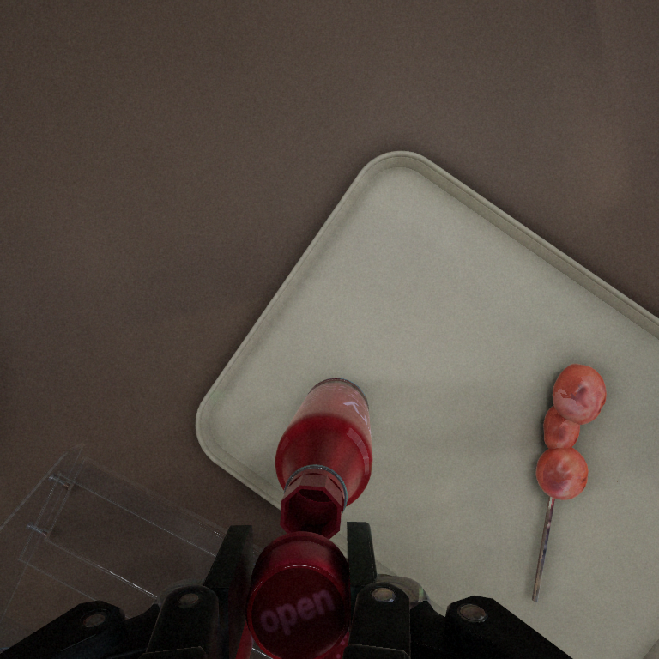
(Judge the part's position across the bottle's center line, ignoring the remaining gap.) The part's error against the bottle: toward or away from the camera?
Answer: Away
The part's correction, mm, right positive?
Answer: -2 mm
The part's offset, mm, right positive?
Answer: 2 mm
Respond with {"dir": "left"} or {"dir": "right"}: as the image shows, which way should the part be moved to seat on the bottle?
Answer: {"dir": "left"}
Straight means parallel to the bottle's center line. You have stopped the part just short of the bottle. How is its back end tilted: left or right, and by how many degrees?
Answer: Right, 3°
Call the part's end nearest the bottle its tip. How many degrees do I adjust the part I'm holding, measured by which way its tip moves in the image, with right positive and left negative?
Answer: 3°
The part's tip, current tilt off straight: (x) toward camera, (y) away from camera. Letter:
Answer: y
